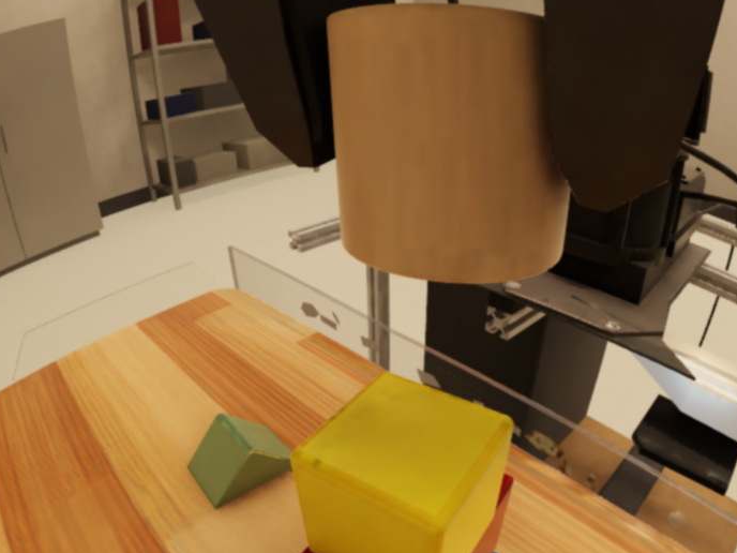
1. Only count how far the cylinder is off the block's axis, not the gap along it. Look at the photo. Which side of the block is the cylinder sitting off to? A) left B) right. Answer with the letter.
B

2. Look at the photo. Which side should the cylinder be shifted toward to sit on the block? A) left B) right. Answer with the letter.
A

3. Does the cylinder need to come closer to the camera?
Yes.

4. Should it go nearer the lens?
Yes
